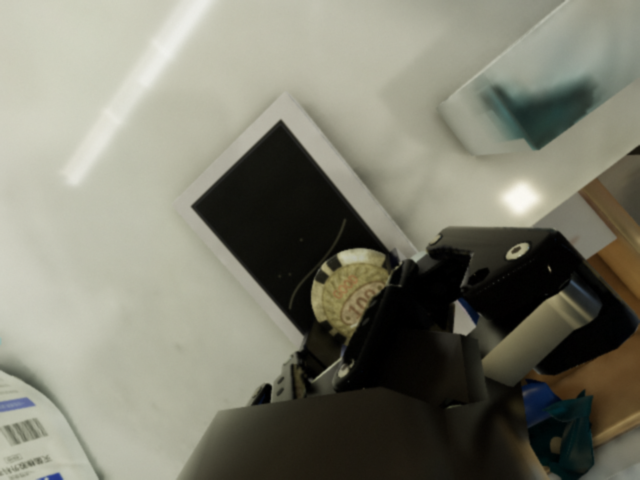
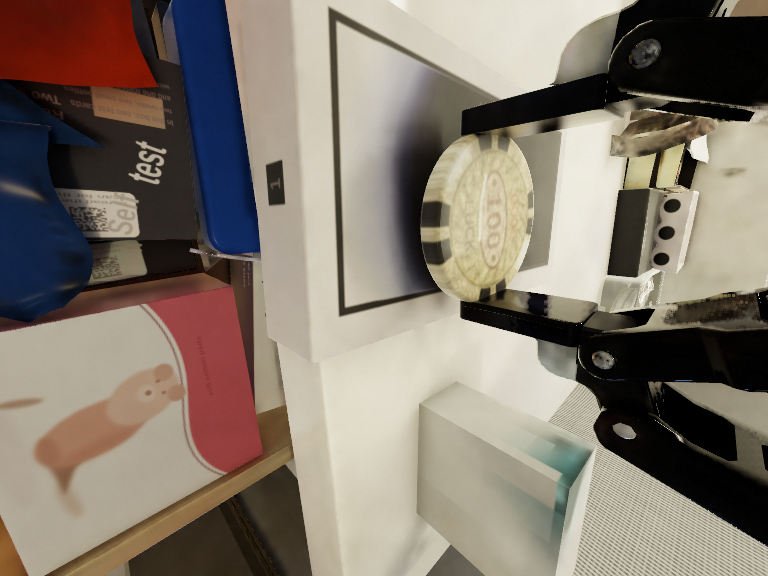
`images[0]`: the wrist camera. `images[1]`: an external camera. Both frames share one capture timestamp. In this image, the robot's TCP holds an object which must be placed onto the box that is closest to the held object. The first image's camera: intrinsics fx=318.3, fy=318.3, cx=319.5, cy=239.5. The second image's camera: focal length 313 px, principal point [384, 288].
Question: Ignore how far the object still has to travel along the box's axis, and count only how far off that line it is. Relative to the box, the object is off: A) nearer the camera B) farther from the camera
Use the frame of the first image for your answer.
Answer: B
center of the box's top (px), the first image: [321, 266]
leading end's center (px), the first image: [362, 297]
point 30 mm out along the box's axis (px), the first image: [313, 284]
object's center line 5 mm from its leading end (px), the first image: [363, 301]
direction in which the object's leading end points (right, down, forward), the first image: [0.10, -0.25, 0.96]
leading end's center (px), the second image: [476, 221]
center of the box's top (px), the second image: [487, 196]
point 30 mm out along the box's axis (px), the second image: [564, 191]
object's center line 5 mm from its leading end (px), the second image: [489, 221]
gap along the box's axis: 11.4 mm
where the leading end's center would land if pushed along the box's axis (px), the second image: [449, 221]
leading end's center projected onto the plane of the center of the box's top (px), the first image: [363, 290]
